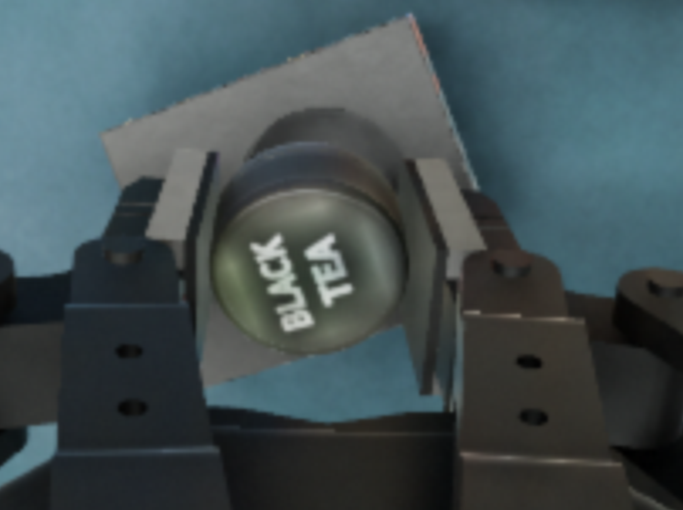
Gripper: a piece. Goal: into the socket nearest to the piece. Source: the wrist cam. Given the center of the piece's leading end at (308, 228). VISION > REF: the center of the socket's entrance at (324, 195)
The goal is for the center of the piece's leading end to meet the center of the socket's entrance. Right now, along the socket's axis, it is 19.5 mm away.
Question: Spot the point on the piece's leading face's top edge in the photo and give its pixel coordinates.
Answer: (308, 140)
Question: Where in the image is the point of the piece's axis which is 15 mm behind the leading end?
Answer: (309, 272)
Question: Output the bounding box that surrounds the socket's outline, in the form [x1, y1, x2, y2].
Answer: [237, 107, 412, 279]
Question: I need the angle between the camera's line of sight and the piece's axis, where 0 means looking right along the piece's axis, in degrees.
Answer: 25 degrees
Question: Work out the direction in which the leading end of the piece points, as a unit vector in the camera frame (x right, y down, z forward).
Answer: [-0.01, -0.23, 0.97]
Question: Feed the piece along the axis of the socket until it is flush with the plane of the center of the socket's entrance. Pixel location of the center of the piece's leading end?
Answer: (321, 204)
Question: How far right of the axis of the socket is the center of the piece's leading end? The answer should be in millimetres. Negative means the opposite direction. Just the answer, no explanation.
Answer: -0.5
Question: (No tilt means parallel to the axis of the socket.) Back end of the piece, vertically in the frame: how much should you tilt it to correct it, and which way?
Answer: 12°, up
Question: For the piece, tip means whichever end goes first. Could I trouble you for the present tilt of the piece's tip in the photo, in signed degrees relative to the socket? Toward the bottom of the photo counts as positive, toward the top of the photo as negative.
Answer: -12°
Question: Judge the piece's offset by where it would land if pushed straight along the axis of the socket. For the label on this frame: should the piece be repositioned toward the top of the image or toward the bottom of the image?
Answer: Top
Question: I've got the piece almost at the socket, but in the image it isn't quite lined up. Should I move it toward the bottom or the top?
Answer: top
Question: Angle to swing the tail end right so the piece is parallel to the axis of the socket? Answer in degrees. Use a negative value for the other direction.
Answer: -7
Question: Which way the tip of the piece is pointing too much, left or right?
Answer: It points too much to the left.
